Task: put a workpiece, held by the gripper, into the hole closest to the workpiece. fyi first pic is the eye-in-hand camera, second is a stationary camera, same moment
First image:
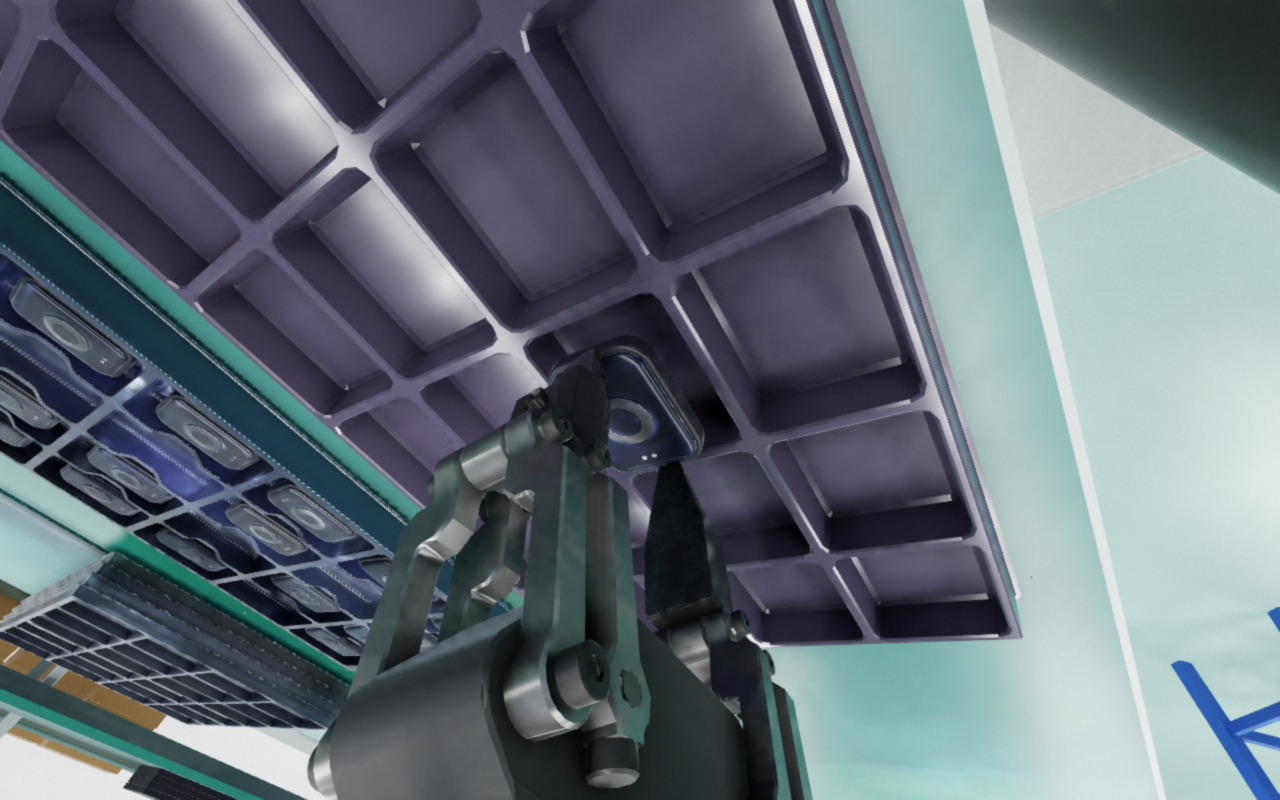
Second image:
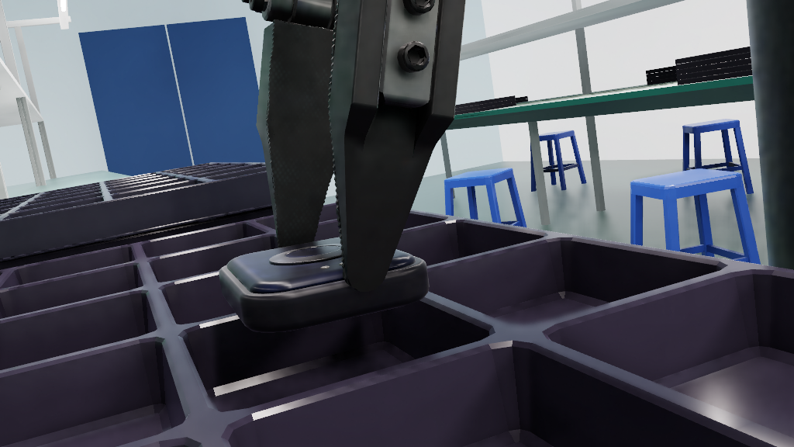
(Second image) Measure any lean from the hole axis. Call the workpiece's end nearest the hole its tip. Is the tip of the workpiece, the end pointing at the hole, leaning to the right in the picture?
No

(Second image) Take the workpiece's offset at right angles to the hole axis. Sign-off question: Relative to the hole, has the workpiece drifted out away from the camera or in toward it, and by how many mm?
Out away from the camera, 2.2 mm

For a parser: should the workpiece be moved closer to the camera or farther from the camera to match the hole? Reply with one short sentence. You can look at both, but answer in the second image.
It should be moved closer to the camera.

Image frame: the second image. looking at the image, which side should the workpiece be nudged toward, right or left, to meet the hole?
left

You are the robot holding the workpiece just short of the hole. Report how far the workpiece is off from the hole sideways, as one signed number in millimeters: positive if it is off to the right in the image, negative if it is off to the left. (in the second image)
+1.4 mm
